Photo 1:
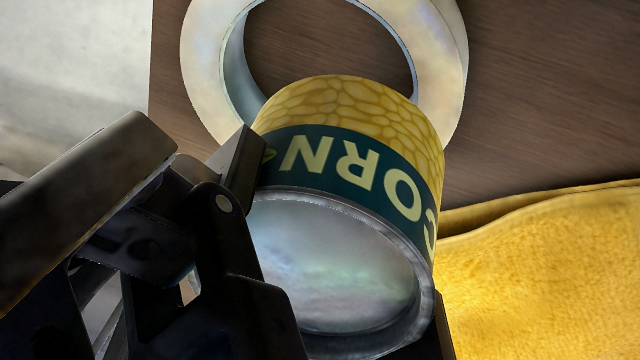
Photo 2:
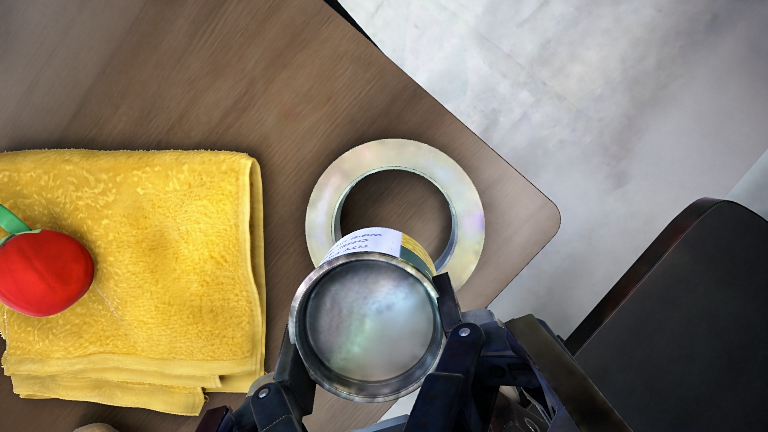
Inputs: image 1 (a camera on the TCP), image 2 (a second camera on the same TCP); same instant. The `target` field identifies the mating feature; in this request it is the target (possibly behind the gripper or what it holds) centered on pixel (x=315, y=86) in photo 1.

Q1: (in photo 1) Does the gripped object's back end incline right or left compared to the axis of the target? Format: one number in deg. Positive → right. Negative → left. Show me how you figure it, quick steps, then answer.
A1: Leading end at (345, 159)
50 mm back along its center line: (309, 272)
If it were straight, that would be at (306, 272)
The difference has a component of 2.9 px right
At about 3.77 px/mm, that's 2.9 / 3.77 = 0.8 mm
Its back end leans asin(0.8 / 50) = 1° that way, so its leading end points left
So: 1
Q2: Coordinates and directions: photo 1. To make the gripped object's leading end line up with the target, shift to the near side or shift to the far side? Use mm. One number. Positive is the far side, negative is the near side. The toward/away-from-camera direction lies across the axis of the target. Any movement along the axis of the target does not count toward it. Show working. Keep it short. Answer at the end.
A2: Leading end at (345, 159), target at (315, 86)
Gap along the axis ≈ 47.3 mm
Pushed straight in, it lands at (370, 85)
Its miss has a component of 21.4 px to the near side
Scale that way ≈ 2.2 px/mm
Offset = 21.4 / 2.2 = 9.7 mm
So: 9.7
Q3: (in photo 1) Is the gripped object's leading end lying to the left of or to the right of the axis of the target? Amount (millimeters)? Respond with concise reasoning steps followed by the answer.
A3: Leading end at (345, 159), target at (315, 86)
Gap along the axis ≈ 47.3 mm
Pushed straight in, it lands at (370, 85)
Its miss has a component of 50.9 px right
Scale that way ≈ 2.59 px/mm
Offset = 50.9 / 2.59 = 19.7 mm
So: right, 19.7 mm
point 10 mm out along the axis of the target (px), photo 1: (309, 99)
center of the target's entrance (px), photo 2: (394, 230)
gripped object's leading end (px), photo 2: (377, 285)
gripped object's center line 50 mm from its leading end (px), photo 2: (369, 324)
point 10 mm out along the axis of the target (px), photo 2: (393, 233)
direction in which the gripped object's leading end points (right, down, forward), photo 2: [0.06, -0.18, 0.98]
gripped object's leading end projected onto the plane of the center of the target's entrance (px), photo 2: (382, 261)
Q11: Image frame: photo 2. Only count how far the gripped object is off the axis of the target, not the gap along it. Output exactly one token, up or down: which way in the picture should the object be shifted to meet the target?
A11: up
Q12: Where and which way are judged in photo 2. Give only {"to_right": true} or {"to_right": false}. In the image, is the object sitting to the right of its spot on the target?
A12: {"to_right": false}
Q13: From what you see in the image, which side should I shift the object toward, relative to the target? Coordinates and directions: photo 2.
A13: The right
